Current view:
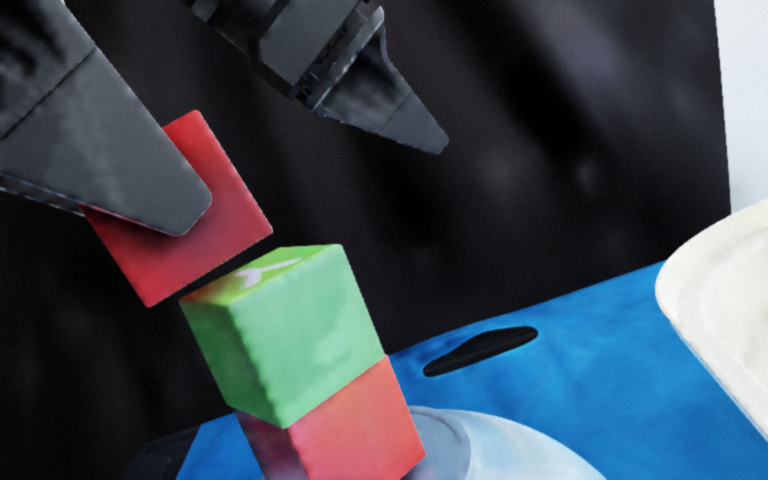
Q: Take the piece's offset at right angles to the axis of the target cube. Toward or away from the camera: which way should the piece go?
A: Toward the camera

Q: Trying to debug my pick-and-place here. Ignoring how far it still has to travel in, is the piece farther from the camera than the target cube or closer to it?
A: Farther

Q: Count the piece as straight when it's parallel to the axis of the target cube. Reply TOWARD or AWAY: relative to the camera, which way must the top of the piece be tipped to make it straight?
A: TOWARD

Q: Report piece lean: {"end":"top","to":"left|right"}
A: {"end":"top","to":"left"}

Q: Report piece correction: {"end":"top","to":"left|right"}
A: {"end":"top","to":"right"}

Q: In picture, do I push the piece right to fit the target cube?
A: Yes
